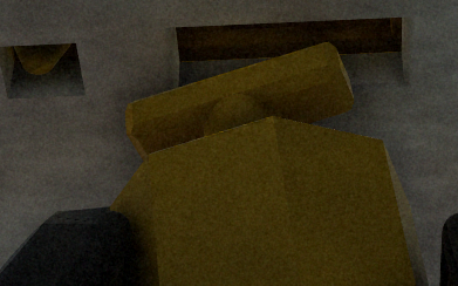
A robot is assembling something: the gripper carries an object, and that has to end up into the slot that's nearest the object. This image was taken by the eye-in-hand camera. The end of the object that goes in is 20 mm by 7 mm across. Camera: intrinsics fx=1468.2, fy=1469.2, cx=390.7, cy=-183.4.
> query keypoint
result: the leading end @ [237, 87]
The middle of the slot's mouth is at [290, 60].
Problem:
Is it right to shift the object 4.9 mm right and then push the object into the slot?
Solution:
No. Swing the object's back end 7 degrees left and 2 degrees toward the camera, pivoting on its leading end. Roll it 14 degrees clockwise, as seen from its back end. Then make that move, and slide it straight in.
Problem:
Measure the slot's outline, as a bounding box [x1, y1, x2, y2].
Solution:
[170, 22, 405, 96]
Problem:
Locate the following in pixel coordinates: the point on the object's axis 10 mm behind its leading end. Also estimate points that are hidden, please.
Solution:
[250, 178]
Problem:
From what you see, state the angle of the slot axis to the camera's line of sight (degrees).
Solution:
48 degrees
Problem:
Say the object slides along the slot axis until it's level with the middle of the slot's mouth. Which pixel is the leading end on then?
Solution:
[237, 63]
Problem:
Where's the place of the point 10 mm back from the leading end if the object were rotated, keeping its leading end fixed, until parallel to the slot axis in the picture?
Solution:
[236, 176]
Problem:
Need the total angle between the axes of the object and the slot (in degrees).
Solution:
7 degrees
